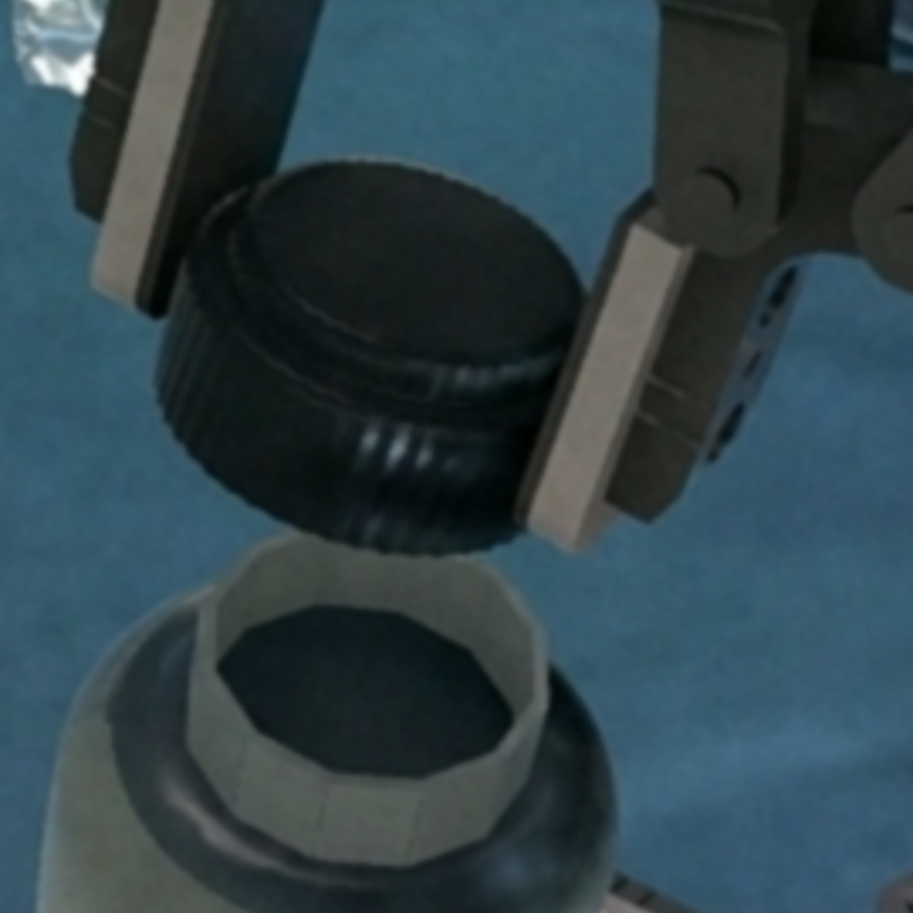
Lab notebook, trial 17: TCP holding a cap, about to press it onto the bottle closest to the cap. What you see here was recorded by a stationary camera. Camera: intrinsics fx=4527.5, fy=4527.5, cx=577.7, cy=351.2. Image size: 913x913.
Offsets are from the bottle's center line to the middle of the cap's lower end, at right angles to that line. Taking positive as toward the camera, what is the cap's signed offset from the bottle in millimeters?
-4.1 mm

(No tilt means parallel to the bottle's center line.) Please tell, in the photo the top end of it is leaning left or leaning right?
right

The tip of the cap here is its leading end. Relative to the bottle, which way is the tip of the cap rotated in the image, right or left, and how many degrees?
Left, 4.2 degrees

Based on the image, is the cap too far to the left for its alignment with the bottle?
Yes

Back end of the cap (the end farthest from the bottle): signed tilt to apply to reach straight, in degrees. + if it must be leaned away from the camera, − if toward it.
-11.2°
